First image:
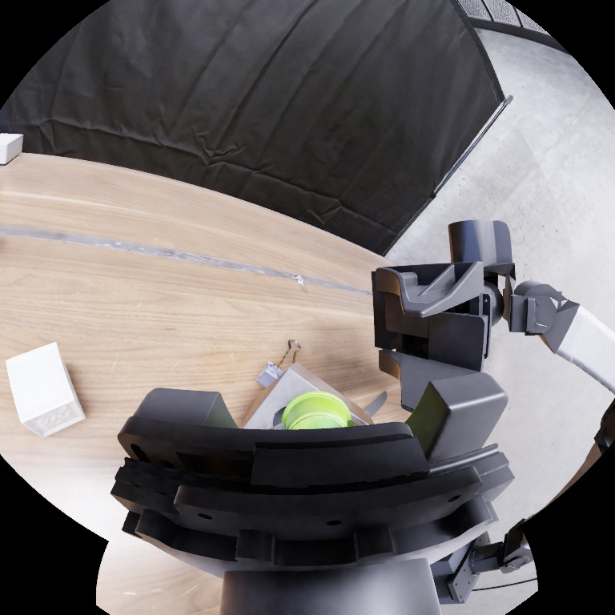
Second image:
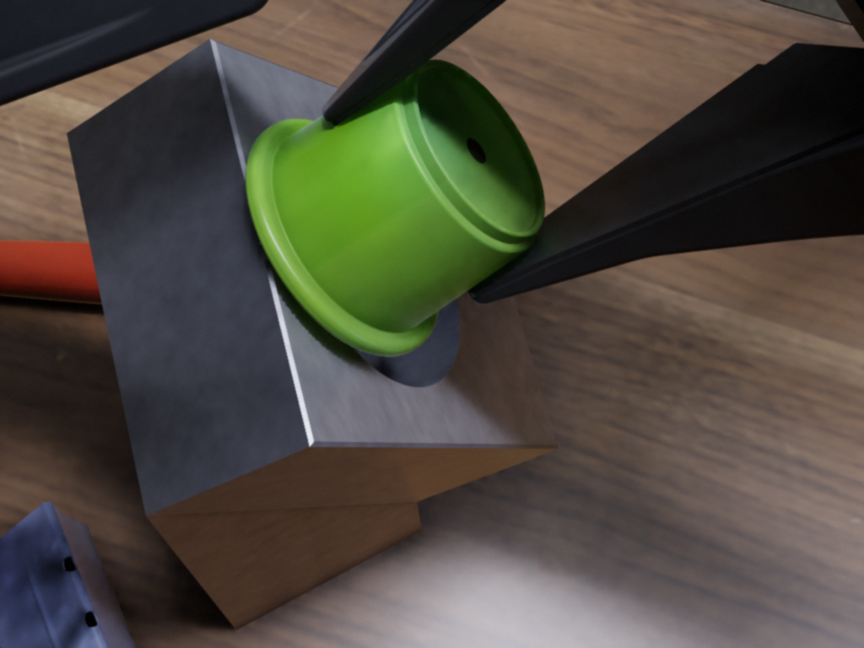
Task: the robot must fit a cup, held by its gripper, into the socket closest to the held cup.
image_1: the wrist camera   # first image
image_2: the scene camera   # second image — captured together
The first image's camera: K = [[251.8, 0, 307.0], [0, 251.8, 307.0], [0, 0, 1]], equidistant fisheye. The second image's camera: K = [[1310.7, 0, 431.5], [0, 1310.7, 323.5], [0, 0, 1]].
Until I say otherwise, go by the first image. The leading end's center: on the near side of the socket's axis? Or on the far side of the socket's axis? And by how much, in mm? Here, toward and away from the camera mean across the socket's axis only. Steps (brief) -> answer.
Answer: The first image: leading end at (316, 423), socket at (301, 436)
The second image: leading end at (342, 239), socket at (383, 265)
Let g be the gap along the axis, d the offset away from the first image's camera, and s the offset to the right in the first image
s ≈ 8.7 mm
In the first image it looks -12.0 mm out along the axis: 0.41 g + 0.91 d - 0.05 s = -12.0
In the second image it looks -4.7 mm out along the axis: 0.86 g + 0.51 d - 0.02 s = -4.7
Solving: g = 3.1 mm, d = -14.1 mm
Final answer: 14.1 mm to the near side
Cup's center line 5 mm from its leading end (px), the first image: (316, 426)
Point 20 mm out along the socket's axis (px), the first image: (297, 447)
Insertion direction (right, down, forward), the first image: [0.09, 0.11, 0.99]
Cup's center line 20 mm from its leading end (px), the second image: (419, 188)
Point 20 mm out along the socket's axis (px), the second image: (462, 226)
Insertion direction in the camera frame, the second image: [-0.79, 0.36, 0.49]
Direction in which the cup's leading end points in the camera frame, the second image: [-0.74, 0.43, 0.51]
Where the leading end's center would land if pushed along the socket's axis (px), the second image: (331, 245)
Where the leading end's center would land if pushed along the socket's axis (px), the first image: (316, 422)
